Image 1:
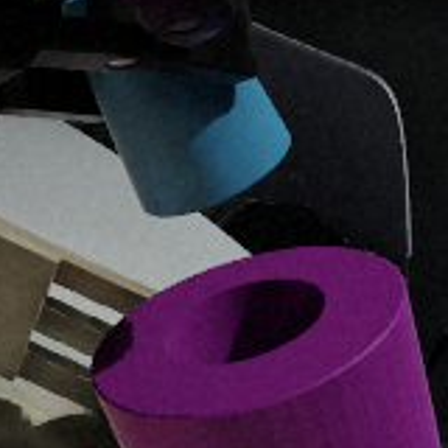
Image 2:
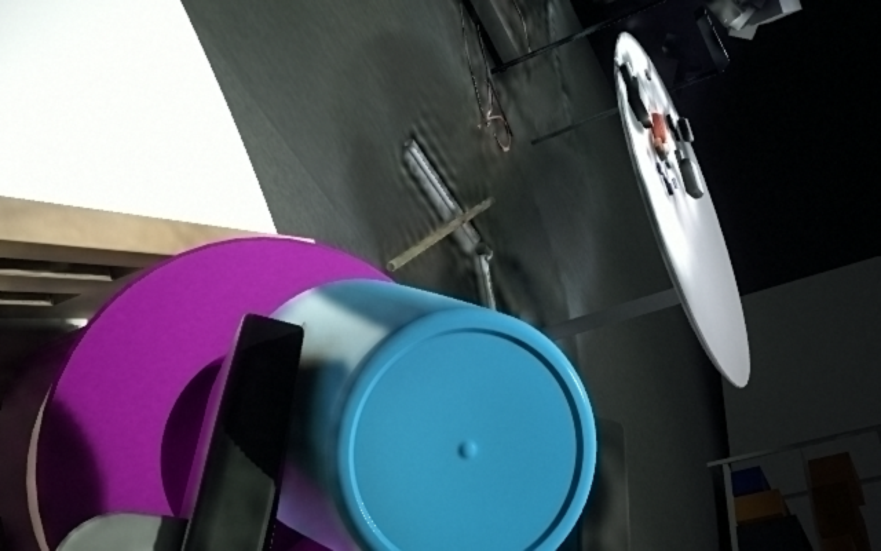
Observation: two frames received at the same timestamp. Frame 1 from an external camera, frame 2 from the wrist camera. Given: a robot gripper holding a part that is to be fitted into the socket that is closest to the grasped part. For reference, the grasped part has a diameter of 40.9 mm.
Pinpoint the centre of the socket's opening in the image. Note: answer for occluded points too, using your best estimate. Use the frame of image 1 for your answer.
[243, 318]
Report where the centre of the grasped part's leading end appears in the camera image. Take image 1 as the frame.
[215, 170]
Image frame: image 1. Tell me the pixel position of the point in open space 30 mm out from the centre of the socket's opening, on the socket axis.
[209, 214]
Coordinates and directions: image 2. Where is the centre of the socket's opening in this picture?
[278, 455]
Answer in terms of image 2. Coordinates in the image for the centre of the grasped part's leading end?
[360, 410]
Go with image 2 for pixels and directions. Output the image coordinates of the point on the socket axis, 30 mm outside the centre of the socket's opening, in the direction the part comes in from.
[325, 447]
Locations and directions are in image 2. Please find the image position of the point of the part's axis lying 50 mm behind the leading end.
[459, 446]
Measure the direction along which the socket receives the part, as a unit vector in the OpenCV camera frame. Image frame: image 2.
[-0.40, 0.20, 0.90]
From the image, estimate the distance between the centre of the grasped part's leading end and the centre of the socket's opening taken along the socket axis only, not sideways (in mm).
39.1 mm
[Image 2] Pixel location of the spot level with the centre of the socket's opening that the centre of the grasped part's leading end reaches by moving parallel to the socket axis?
[293, 427]
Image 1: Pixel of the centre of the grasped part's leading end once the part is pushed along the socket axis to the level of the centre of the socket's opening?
[258, 307]
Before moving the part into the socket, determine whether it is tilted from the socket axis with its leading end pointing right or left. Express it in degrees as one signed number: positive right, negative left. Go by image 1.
9
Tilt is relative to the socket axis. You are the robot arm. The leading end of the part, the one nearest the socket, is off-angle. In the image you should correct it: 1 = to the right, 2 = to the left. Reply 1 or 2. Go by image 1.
2
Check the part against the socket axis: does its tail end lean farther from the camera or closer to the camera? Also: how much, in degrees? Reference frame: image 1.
closer, 6°
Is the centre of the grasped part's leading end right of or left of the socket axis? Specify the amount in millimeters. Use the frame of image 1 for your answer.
right, 4.6 mm
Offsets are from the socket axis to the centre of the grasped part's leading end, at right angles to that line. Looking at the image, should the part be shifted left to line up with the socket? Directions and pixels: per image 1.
Yes
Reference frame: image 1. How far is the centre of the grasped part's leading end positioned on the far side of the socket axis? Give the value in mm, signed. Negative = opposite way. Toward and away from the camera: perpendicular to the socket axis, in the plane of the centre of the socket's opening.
4.0
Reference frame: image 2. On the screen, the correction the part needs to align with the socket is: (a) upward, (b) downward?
(b) downward
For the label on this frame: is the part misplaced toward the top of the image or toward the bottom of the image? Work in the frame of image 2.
Top
